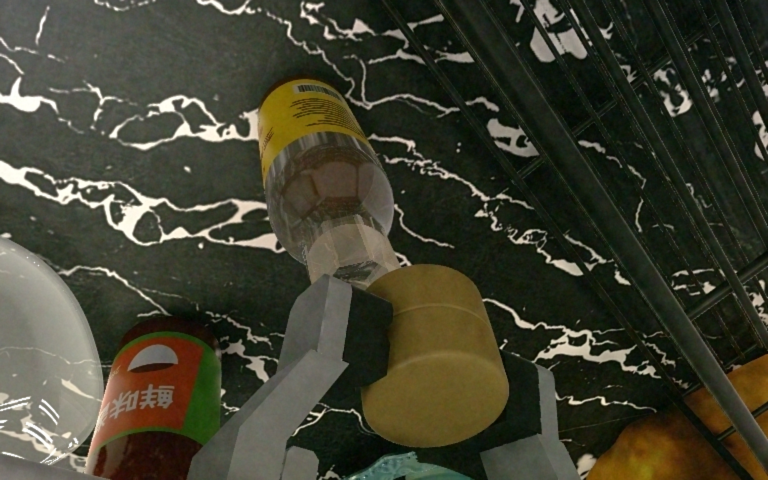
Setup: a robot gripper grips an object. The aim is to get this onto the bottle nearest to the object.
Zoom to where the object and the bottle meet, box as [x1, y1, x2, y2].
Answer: [240, 150, 550, 460]
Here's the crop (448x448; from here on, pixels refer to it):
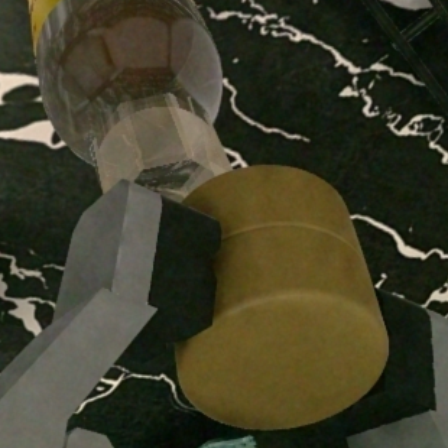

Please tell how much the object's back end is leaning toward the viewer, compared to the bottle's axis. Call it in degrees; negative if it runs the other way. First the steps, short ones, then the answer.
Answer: If it were straight, the object would be seen about 38° from end-on
It's seen about 45° from end-on
Its back end leans 45 - 38 = 7° away from the viewer, so its leading end points toward the viewer
So: -7

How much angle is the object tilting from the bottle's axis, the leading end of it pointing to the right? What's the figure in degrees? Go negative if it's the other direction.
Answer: 8
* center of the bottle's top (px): [175, 212]
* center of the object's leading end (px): [257, 234]
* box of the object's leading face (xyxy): [163, 162, 349, 298]
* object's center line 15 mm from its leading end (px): [272, 306]
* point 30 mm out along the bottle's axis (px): [211, 327]
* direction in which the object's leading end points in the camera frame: [-0.10, -0.60, 0.79]
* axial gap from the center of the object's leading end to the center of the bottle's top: 13.7 mm
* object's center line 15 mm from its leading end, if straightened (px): [283, 293]
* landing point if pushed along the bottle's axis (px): [236, 189]
